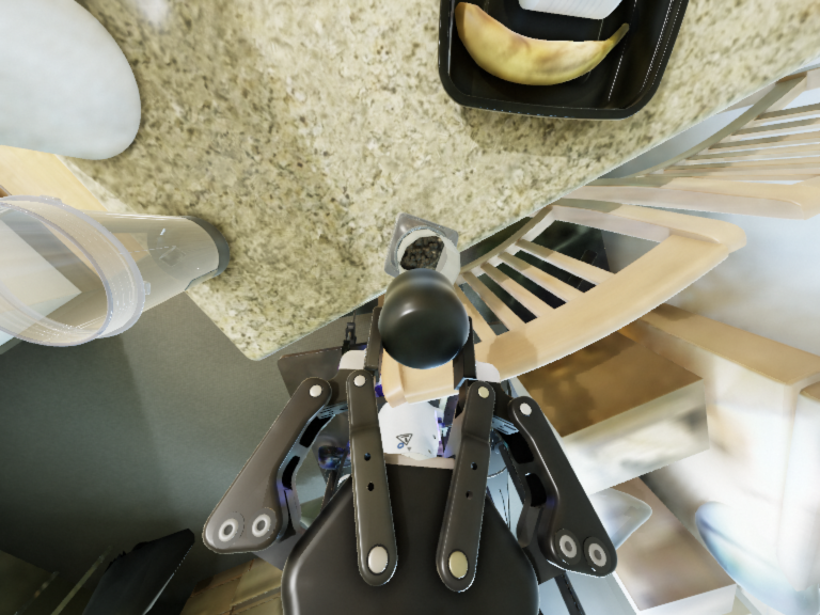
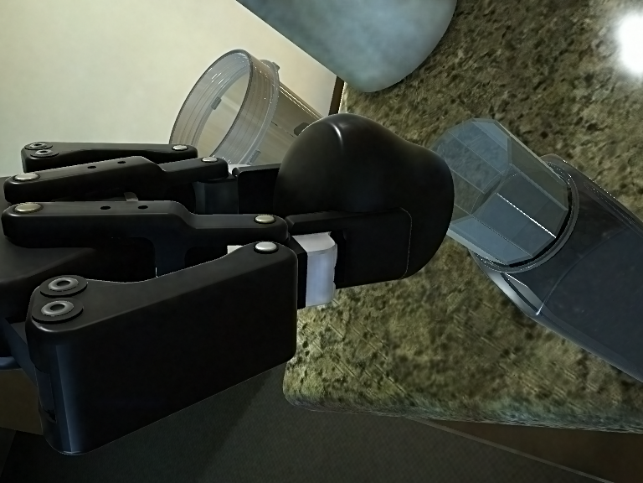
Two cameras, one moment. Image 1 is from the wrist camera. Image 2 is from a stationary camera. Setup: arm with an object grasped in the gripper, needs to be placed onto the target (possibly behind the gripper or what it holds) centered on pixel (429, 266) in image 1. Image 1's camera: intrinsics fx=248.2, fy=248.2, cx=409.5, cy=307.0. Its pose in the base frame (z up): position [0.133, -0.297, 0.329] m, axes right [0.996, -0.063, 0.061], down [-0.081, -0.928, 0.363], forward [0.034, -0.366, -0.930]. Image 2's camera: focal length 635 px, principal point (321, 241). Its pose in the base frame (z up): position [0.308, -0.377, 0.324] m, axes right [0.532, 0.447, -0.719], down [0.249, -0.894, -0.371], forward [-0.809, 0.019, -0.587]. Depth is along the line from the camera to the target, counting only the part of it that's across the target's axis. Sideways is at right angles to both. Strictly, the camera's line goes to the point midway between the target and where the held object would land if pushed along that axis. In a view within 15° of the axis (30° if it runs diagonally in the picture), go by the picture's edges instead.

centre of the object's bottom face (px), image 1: (420, 302)
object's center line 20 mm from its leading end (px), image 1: (422, 319)
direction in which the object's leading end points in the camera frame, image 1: [-0.02, -0.51, 0.86]
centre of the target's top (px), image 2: (459, 170)
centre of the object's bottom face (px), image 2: (403, 213)
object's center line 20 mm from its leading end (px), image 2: (357, 197)
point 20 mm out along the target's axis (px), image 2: (422, 143)
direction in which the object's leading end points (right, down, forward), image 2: [0.81, 0.24, 0.54]
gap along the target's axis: 7.2 mm
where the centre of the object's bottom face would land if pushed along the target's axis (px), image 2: (416, 222)
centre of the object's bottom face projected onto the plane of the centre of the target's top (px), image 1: (419, 298)
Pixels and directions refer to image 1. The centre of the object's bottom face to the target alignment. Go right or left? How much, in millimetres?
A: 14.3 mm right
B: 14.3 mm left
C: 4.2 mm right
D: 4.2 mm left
A
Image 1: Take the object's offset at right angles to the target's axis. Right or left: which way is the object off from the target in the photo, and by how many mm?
Left, 14.3 mm
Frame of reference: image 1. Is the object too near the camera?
No
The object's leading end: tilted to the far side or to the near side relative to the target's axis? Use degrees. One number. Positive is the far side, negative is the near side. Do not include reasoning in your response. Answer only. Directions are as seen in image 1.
-8
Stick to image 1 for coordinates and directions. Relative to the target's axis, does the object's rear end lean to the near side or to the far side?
far side
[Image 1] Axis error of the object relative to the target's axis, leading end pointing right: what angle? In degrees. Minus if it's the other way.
6
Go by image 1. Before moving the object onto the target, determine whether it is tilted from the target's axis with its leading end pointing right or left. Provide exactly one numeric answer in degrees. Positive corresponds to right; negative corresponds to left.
6
